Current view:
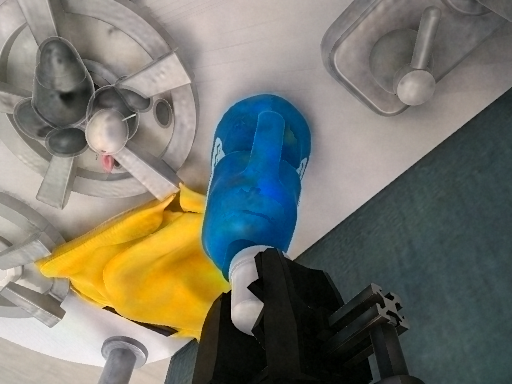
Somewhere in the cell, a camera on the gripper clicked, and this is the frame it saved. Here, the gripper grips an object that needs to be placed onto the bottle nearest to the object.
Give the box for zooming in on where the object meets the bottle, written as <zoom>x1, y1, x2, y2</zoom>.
<zoom>210, 230, 340, 360</zoom>
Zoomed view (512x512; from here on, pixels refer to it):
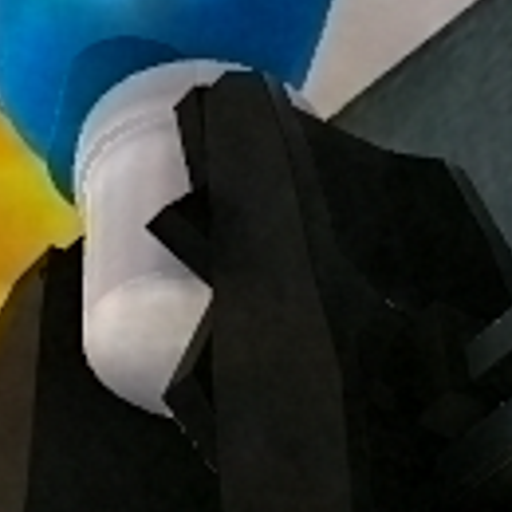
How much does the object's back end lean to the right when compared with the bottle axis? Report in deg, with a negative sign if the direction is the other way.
1
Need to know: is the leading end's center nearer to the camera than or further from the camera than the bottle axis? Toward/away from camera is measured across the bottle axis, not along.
Nearer
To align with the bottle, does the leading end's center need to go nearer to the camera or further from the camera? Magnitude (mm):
Further, 8 mm
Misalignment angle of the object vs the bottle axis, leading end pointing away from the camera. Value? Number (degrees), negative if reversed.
0
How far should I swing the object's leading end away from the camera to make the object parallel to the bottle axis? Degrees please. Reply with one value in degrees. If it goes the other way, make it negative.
0
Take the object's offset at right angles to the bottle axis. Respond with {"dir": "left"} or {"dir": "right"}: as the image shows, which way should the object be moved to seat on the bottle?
{"dir": "left"}
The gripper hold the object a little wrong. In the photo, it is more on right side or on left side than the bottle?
Right side
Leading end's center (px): (206, 155)
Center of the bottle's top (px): (121, 172)
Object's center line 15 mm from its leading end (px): (197, 272)
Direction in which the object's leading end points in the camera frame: [0.07, -0.55, 0.83]
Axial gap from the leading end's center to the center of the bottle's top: 4 mm
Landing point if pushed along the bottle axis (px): (209, 127)
